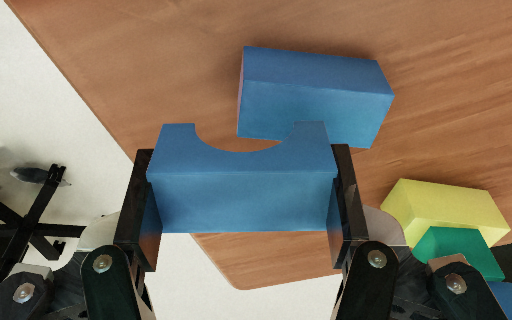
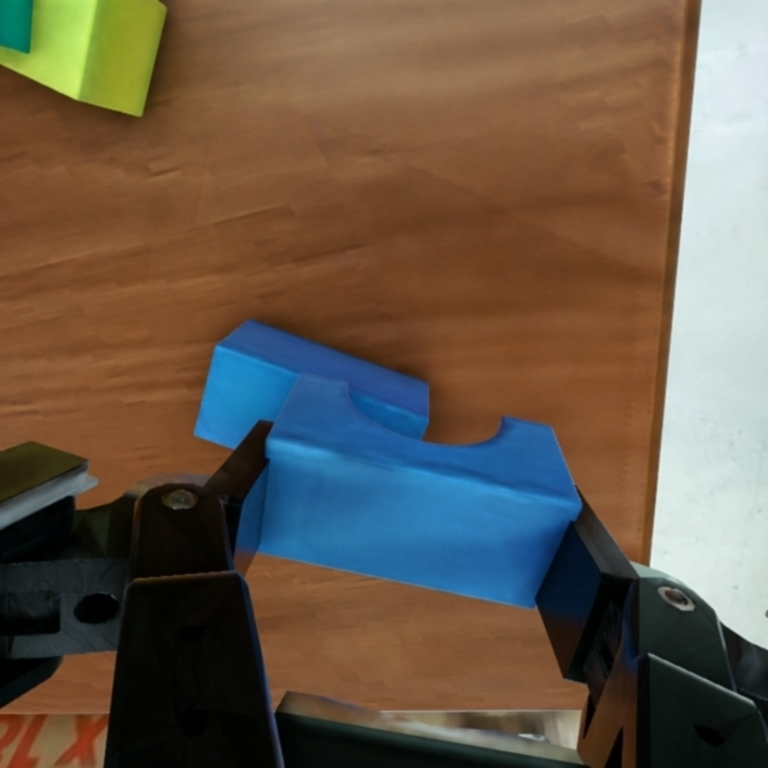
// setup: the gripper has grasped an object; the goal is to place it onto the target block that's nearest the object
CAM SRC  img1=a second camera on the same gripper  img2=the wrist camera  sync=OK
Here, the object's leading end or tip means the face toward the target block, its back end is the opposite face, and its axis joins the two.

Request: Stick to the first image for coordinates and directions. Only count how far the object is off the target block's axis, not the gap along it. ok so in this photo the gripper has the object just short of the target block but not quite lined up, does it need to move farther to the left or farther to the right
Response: farther to the right
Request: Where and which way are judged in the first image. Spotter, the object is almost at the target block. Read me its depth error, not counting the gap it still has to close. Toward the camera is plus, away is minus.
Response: -4.0 mm
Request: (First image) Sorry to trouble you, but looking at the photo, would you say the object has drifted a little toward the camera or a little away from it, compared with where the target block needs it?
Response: away
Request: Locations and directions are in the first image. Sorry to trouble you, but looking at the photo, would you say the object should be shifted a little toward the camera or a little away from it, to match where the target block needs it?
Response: toward
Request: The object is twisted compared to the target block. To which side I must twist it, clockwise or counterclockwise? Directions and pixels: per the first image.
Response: Clockwise
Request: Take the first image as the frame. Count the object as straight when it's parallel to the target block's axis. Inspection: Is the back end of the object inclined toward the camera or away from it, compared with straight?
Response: The back end is inclined 5.1° toward the camera.
